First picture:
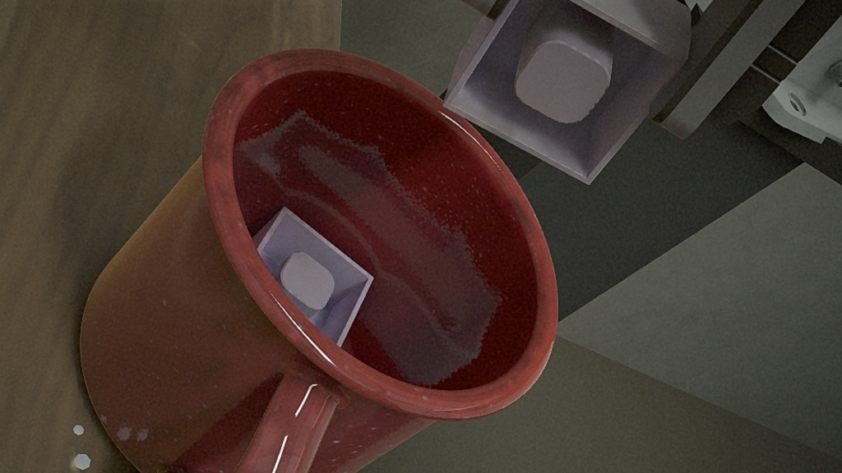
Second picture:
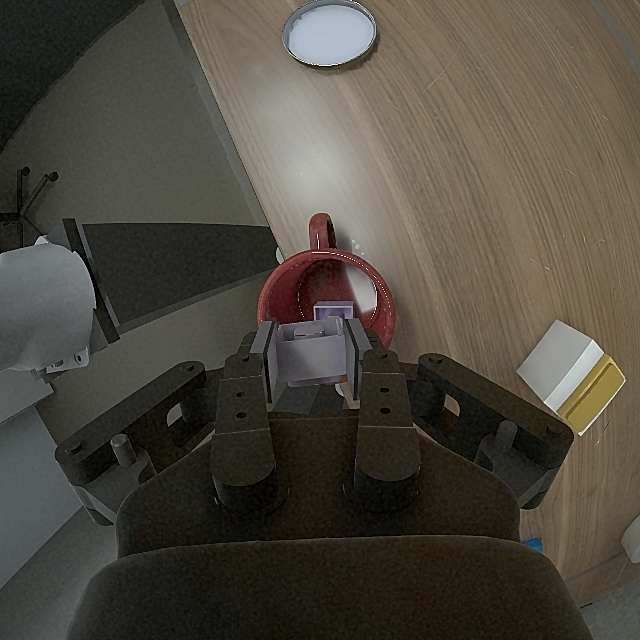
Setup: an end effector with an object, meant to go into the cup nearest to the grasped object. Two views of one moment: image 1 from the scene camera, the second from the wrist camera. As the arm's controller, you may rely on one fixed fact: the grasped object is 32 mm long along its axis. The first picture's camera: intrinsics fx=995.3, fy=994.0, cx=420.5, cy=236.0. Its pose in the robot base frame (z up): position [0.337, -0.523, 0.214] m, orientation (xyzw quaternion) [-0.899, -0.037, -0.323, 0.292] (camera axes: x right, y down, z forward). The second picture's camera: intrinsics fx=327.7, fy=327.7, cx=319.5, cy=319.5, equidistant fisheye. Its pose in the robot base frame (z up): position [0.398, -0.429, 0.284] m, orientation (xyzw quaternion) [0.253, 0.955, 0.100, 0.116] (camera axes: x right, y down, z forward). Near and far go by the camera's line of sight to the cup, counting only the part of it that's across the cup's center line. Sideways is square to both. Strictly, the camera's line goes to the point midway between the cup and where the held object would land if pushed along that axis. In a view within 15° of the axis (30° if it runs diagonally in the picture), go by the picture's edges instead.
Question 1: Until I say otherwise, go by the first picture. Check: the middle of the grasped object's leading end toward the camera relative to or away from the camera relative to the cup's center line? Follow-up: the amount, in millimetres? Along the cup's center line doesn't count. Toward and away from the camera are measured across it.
away, 0.6 mm
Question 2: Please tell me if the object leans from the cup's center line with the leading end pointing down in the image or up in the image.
down
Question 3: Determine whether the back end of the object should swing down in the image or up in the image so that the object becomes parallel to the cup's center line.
down
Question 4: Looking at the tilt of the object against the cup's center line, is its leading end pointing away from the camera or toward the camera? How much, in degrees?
away, 3 degrees
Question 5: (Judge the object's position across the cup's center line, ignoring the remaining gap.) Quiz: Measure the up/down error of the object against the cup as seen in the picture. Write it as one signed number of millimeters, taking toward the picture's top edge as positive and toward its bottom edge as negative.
-0.9 mm
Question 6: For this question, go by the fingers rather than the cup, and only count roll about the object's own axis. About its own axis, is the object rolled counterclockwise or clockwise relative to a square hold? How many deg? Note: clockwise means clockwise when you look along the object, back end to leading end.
counterclockwise, 6 degrees
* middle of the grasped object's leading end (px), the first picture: (522, 118)
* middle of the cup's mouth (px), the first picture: (402, 215)
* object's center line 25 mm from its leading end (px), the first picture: (593, 19)
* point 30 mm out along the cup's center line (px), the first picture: (492, 137)
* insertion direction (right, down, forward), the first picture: [-0.60, 0.50, 0.62]
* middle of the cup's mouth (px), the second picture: (324, 320)
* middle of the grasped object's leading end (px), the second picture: (311, 338)
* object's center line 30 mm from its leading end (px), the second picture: (311, 358)
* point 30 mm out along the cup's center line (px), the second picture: (315, 333)
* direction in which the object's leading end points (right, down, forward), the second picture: [-0.04, -0.25, 0.97]
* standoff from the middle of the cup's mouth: 37.6 mm
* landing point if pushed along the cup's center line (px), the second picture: (322, 320)
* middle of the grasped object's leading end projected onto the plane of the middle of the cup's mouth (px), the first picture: (406, 217)
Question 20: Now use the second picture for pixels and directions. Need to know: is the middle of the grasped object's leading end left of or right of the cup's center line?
left
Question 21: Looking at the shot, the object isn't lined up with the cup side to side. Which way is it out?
Left
